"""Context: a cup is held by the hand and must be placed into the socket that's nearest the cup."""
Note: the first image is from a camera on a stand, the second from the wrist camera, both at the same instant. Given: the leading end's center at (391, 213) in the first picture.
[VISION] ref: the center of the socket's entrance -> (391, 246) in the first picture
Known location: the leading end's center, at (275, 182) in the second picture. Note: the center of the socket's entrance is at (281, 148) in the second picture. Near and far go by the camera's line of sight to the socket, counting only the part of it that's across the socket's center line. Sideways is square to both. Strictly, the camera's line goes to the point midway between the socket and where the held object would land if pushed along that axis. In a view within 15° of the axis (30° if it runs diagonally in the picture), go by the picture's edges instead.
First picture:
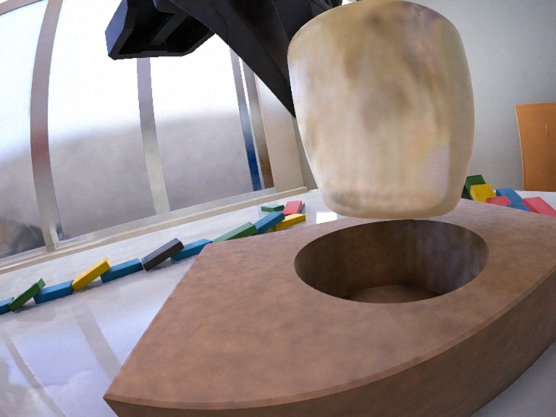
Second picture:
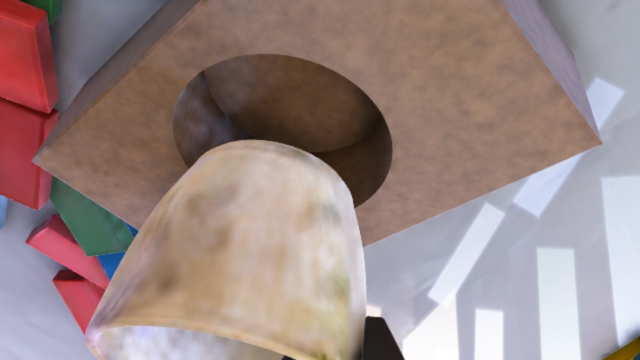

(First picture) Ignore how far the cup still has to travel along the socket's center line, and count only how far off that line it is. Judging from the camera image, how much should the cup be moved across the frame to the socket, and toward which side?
0.7 mm toward the left
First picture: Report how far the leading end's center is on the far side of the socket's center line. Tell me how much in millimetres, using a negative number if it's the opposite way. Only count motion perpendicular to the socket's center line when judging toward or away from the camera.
3.2
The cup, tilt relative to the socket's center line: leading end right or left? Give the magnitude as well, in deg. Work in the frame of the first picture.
Left, 5°
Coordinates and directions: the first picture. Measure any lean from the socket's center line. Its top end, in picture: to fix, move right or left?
left
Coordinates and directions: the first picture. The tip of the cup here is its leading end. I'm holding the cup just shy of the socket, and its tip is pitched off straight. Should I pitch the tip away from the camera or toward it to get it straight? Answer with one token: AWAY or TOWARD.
AWAY
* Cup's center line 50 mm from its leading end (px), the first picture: (376, 56)
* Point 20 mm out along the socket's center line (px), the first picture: (385, 178)
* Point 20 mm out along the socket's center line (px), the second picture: (266, 204)
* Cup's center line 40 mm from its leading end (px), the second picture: (235, 331)
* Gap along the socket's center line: 9.4 mm
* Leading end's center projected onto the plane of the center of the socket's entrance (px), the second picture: (282, 157)
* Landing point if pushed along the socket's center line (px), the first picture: (393, 242)
